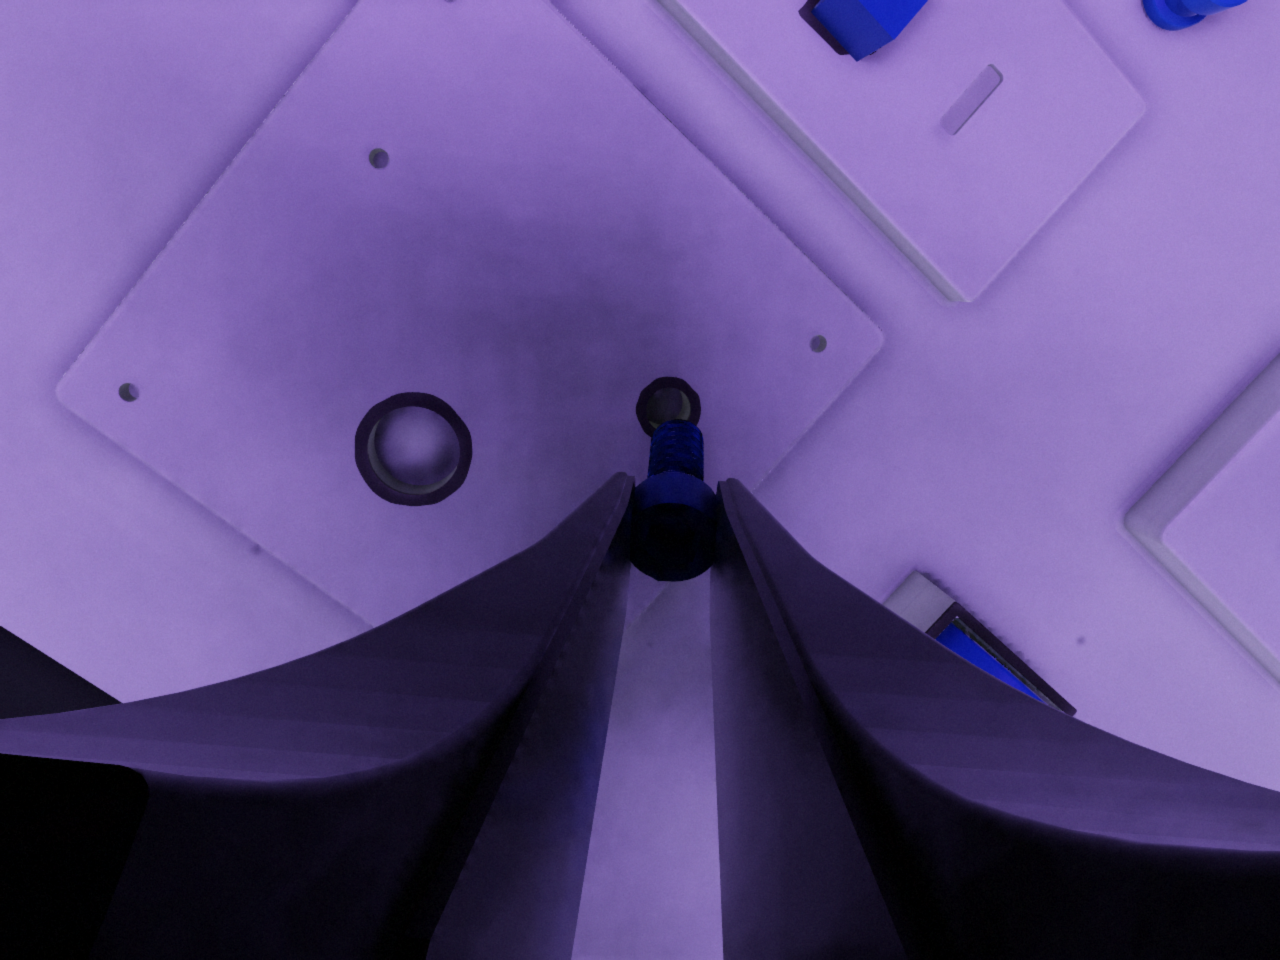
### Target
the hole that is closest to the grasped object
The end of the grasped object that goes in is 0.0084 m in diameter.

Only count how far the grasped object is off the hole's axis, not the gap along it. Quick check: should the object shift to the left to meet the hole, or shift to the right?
It should shift to the right.
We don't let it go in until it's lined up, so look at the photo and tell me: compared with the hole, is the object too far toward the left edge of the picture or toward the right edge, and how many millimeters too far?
Toward the left edge, 3.6 mm
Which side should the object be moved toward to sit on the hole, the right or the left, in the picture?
right
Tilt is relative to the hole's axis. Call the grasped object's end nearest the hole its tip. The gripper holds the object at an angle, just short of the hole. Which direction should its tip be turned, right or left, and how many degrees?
Left, 10 degrees
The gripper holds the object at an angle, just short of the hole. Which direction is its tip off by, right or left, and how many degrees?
Right, 10 degrees
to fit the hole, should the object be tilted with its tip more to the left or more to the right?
left
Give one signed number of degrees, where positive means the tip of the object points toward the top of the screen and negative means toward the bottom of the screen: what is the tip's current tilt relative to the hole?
18
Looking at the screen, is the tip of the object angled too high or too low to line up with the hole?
Too high
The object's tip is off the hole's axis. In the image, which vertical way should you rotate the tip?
Down
